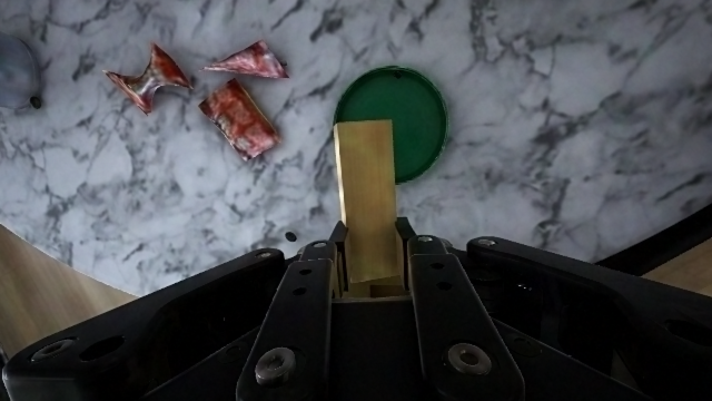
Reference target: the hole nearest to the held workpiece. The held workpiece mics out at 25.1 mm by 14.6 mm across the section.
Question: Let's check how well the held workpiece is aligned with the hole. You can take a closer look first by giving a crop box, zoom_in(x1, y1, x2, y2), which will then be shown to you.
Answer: zoom_in(150, 80, 460, 390)
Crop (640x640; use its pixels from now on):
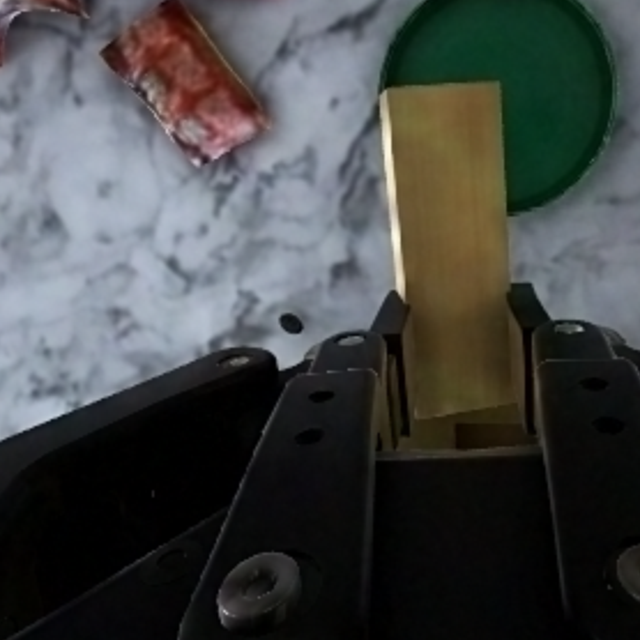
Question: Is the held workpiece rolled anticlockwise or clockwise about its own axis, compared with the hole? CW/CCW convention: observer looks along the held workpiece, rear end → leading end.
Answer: anticlockwise
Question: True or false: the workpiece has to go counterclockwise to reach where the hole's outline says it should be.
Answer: False.
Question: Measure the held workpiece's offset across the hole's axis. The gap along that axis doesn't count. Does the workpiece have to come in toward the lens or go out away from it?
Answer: out
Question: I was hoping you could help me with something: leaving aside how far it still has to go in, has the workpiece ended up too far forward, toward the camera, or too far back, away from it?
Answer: forward
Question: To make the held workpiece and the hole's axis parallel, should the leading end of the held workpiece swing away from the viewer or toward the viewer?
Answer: away
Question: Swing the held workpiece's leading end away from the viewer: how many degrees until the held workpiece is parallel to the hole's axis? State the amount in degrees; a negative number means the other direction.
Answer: 14
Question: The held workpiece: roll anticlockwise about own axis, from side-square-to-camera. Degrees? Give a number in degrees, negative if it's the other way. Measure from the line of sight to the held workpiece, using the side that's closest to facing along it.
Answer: 13
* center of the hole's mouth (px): (497, 444)
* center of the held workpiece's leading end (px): (459, 398)
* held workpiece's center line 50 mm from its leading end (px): (445, 201)
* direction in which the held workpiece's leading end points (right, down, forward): [0.08, 0.98, 0.19]
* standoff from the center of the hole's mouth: 23 mm
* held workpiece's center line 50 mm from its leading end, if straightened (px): (443, 214)
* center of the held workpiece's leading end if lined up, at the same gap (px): (494, 378)
